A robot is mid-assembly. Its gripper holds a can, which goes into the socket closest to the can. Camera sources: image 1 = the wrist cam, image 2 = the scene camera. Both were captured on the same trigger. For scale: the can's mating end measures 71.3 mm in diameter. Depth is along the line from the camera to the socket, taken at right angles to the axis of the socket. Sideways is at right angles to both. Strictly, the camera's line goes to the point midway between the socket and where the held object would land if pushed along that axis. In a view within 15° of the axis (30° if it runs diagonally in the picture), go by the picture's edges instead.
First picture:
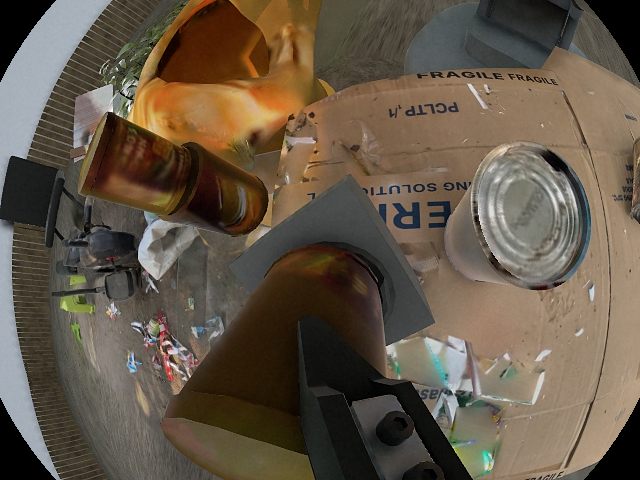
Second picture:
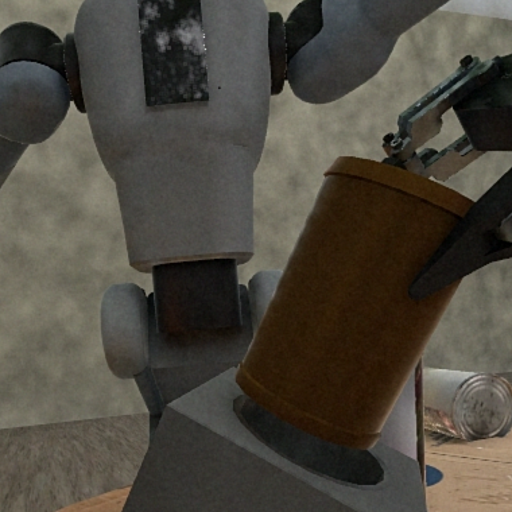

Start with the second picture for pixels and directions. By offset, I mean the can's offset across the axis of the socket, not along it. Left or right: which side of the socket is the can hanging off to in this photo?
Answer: left
